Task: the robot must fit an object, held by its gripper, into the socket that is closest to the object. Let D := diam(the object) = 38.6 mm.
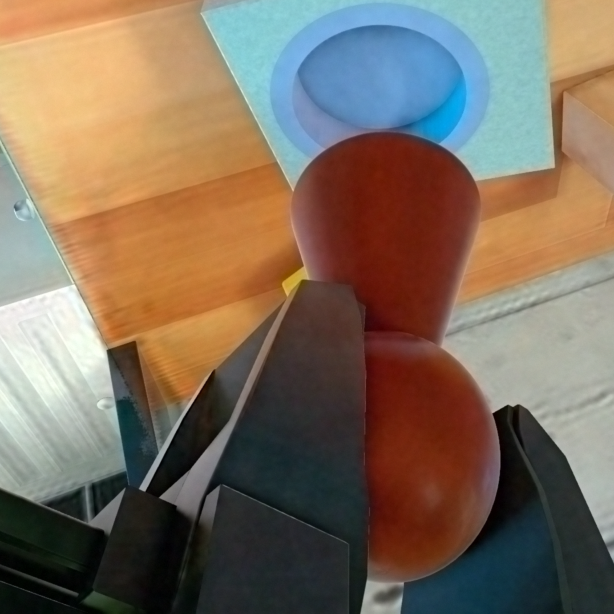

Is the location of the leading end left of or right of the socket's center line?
right
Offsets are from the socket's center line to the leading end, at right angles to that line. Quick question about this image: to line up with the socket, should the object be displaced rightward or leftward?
It should be displaced leftward.
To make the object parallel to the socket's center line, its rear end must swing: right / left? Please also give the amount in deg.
0 degrees
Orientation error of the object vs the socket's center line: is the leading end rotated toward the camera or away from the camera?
away
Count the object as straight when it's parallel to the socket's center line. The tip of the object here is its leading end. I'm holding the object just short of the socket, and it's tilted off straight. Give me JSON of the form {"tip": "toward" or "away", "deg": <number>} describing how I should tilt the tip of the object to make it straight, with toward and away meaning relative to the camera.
{"tip": "toward", "deg": 14}
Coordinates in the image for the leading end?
[384, 213]
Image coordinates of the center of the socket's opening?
[378, 101]
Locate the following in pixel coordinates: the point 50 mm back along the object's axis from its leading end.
[384, 412]
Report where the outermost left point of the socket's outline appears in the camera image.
[292, 101]
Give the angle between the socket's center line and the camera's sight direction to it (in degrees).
40 degrees
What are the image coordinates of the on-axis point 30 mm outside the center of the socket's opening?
[376, 195]
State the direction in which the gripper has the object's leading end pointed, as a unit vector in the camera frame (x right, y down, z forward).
[0.07, -0.62, 0.78]
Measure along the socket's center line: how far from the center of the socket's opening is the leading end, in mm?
35 mm
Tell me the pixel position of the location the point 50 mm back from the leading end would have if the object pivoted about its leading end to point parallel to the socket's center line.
[382, 452]
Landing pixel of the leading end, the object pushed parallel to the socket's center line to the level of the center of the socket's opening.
[385, 101]
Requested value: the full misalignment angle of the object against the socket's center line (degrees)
14 degrees
